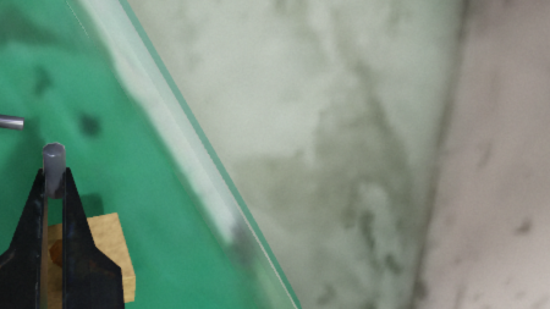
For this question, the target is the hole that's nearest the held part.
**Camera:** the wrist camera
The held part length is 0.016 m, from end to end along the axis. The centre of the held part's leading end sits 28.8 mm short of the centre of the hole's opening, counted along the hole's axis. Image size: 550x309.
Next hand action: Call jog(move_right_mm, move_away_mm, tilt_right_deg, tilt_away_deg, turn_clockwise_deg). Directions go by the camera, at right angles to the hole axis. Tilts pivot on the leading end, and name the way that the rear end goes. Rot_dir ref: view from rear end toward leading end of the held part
jog(-0.1, -2.7, -5, -5, 0)
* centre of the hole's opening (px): (66,252)
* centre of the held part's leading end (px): (55,192)
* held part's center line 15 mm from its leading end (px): (53,150)
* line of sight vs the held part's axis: 42°
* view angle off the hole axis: 29°
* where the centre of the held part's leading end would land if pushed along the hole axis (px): (65,245)
